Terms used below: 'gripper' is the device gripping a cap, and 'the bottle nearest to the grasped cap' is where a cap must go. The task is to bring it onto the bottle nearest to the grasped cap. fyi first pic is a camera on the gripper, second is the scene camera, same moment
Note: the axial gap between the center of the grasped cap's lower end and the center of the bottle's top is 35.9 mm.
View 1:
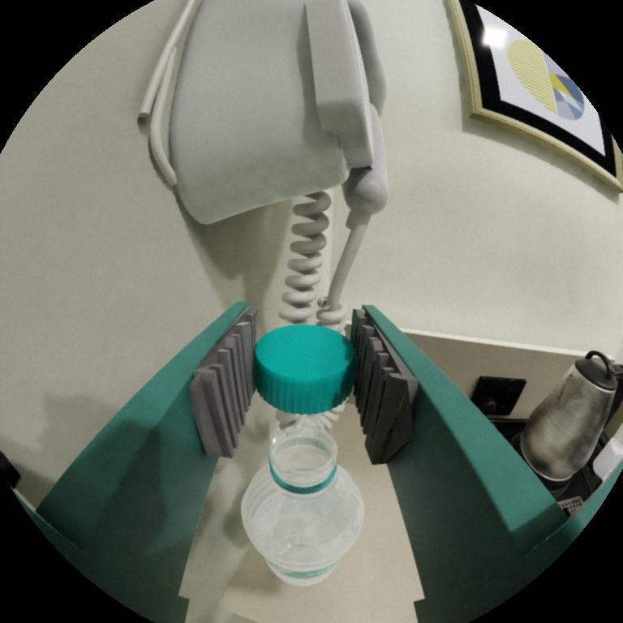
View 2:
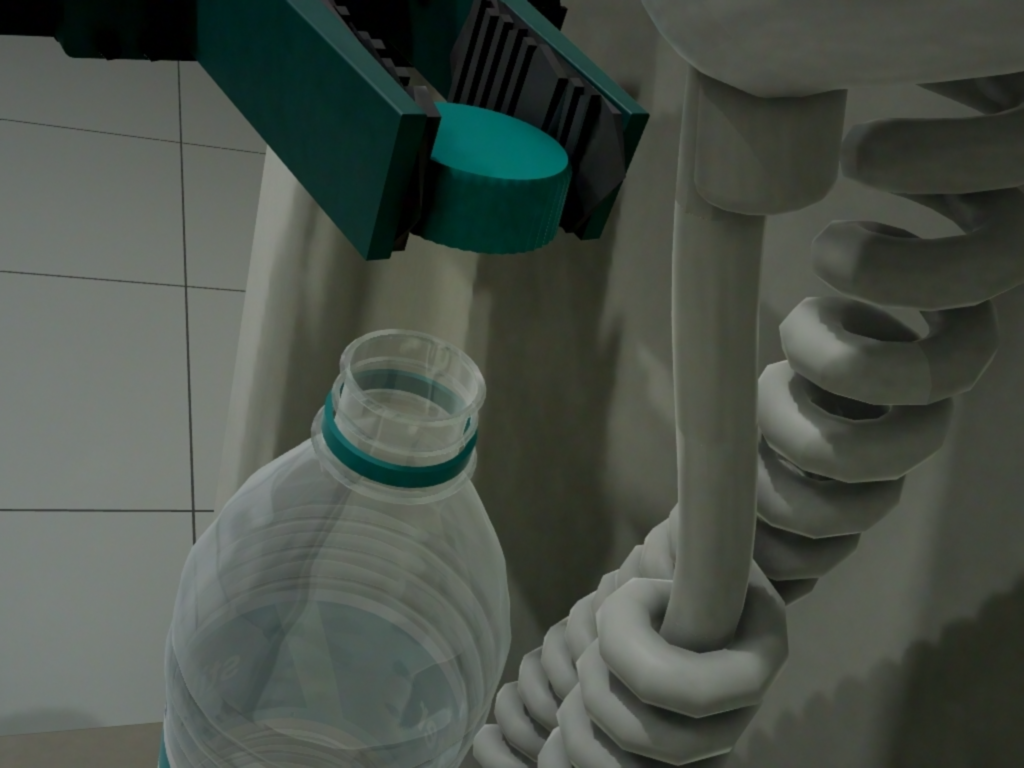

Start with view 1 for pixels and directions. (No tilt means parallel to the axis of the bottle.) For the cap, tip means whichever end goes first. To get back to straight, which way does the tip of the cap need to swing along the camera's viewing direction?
Toward the camera
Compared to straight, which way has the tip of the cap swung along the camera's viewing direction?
Away from the camera
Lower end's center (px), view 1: [304, 378]
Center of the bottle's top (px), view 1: [303, 447]
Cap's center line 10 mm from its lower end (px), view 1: [304, 352]
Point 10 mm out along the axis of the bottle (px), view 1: [303, 431]
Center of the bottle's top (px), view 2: [415, 372]
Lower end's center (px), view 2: [464, 206]
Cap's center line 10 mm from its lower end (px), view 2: [476, 150]
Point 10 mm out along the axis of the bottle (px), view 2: [427, 329]
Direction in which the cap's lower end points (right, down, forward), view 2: [-0.23, 0.81, 0.54]
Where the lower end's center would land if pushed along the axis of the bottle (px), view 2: [417, 374]
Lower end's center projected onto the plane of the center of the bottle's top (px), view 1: [303, 445]
